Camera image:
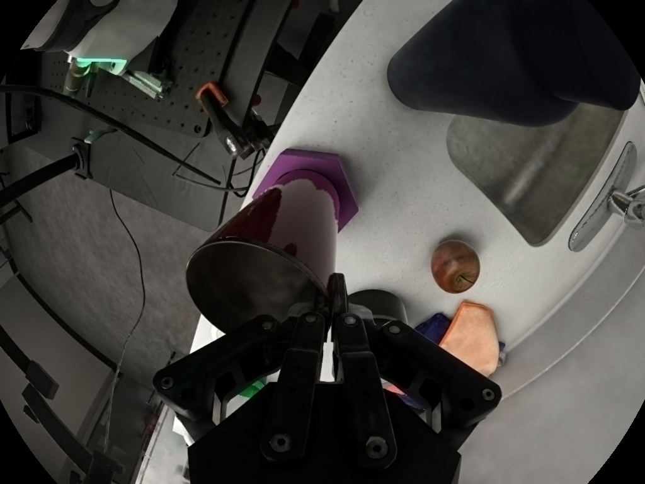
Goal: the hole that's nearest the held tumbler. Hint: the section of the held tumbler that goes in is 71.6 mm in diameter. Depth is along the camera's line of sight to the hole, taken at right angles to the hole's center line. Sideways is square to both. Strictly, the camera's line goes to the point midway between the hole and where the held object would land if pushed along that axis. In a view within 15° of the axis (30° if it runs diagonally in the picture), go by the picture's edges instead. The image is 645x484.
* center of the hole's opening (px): (304, 203)
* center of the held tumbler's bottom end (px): (305, 202)
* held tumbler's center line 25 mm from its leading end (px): (299, 213)
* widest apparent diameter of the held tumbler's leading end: 68 px
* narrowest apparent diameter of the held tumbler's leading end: 61 px
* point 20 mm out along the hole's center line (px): (300, 211)
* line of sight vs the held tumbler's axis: 27°
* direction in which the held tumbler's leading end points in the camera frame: [0.15, -0.54, 0.83]

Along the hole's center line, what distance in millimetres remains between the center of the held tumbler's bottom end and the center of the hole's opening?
Can't tell exactly from this far: about 0 to 12 mm. A closer look would settle it.
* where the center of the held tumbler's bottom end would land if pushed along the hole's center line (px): (305, 200)

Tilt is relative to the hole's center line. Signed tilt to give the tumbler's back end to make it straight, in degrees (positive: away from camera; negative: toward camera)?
-3°

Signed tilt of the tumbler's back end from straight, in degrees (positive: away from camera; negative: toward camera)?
+3°

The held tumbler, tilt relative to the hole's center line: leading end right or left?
right

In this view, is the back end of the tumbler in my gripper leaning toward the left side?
Yes

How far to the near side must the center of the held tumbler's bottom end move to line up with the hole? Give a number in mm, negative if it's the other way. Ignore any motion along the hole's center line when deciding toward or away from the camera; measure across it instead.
-3.3
